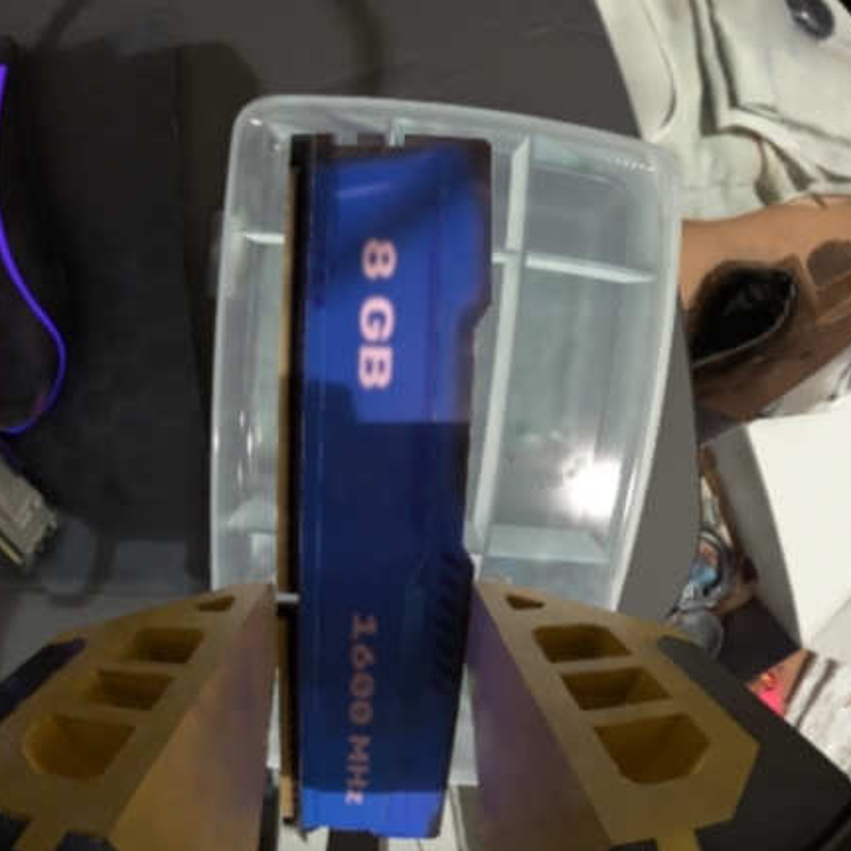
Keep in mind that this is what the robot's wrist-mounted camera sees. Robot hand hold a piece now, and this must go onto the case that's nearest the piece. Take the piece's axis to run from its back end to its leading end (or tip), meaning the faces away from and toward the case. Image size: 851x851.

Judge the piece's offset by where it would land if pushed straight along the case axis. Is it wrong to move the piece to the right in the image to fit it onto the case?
No
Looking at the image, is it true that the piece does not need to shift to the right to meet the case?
No
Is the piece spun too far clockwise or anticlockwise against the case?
anticlockwise
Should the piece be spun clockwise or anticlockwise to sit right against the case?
clockwise
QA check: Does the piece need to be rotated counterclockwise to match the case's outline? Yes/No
No
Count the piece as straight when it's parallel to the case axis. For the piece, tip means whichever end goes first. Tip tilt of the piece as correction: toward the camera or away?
As correction, the tip should be tilted 6° toward the camera.
